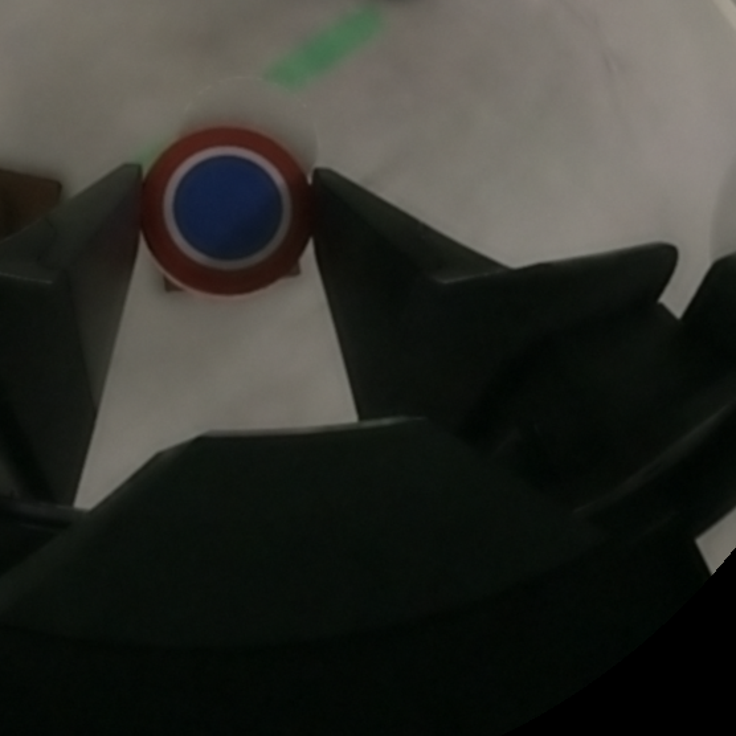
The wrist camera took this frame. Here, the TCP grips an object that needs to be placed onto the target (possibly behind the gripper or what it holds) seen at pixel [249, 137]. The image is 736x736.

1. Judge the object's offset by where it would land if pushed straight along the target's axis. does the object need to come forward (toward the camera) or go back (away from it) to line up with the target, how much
back, 25 mm
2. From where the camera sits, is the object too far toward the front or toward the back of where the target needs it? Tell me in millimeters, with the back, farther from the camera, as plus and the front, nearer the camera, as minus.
-25 mm
